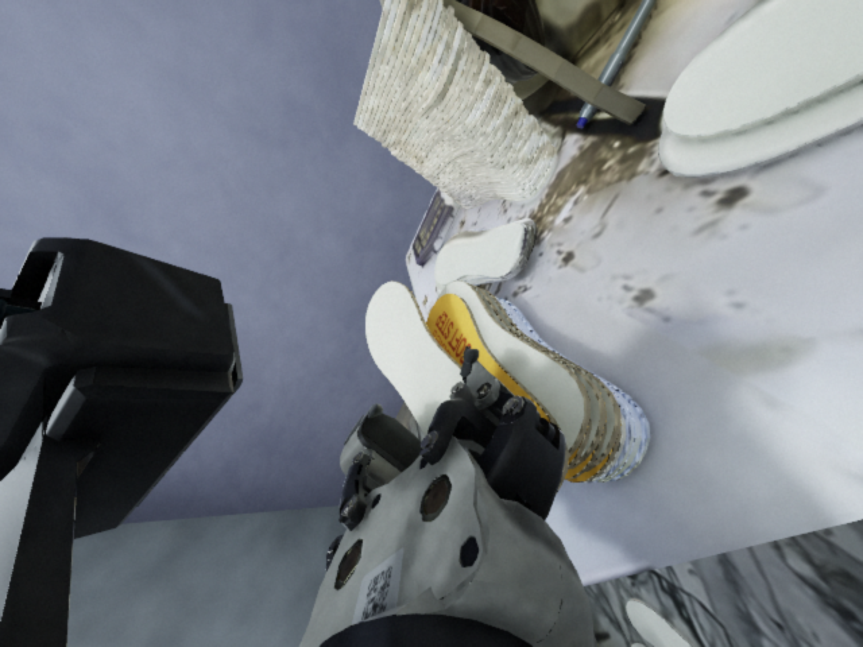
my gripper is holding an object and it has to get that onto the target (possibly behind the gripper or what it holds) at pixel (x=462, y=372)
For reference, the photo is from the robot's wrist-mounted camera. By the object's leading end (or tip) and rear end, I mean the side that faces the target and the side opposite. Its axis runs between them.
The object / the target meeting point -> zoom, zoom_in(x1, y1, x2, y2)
zoom_in(220, 190, 630, 600)
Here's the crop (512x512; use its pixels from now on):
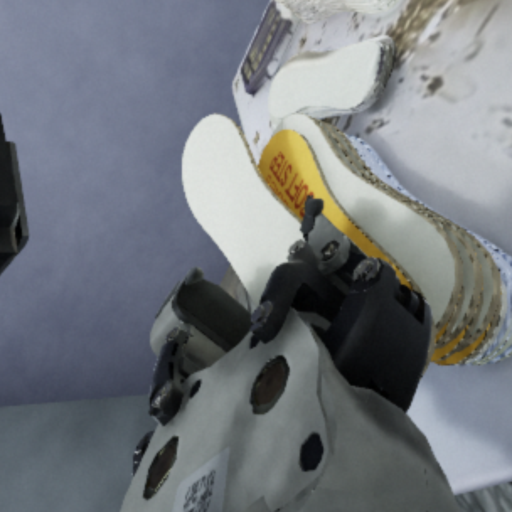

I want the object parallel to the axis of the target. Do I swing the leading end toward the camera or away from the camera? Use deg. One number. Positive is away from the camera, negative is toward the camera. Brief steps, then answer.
If it were straight, the object would be seen about 67° from end-on
It's seen about 51° from end-on
Its rear end leans 67 - 51 = 16° toward the camera, so its leading end points away from the camera
Final answer: -16

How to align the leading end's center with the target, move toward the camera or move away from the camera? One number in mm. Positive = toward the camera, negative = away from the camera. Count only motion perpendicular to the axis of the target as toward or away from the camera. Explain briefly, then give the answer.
Leading end at (239, 210), target at (303, 227)
Gap along the axis ≈ 32.3 mm
Pushed straight on, it lands at (280, 217)
Its miss has a component of 24.4 px away from the camera
Scale that way ≈ 0.8 px/mm
Offset = 24.4 / 0.8 = 30.5 mm
Final answer: 30.5

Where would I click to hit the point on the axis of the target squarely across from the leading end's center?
(258, 220)
